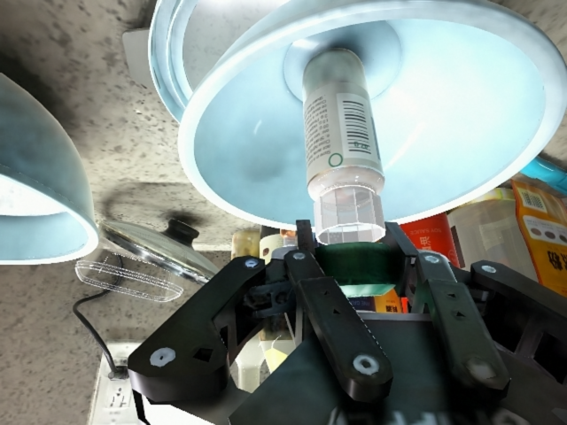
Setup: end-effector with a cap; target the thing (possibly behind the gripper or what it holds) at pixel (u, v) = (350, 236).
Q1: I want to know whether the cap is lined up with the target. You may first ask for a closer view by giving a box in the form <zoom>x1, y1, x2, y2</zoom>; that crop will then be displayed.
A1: <zoom>240, 160, 400, 320</zoom>
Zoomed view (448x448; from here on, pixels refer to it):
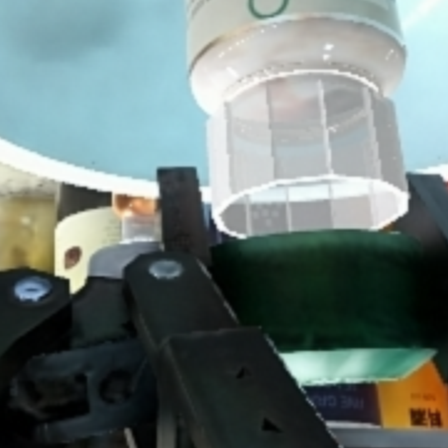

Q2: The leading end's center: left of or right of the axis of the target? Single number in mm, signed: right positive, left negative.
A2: -1.9

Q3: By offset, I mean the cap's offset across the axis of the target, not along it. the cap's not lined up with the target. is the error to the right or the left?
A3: to the left

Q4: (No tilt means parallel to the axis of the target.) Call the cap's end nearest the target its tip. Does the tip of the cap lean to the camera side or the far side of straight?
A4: It leans to the camera side, by 7°.

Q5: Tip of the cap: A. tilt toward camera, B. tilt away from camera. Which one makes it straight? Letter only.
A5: B

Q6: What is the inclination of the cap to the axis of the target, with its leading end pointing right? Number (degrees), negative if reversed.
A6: 0

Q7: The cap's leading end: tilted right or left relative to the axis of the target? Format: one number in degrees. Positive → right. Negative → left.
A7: 0

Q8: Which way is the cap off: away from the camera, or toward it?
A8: away

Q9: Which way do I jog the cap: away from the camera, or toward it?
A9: toward

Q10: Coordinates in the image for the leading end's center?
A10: [302, 249]

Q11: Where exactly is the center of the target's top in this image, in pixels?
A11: [309, 213]

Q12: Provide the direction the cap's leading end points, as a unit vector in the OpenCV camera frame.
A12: [-0.05, -0.95, 0.31]

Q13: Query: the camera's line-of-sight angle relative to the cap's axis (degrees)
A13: 79°

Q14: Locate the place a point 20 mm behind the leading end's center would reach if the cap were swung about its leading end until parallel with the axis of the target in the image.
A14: [314, 363]

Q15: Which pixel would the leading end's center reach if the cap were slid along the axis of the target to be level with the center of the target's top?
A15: [298, 217]
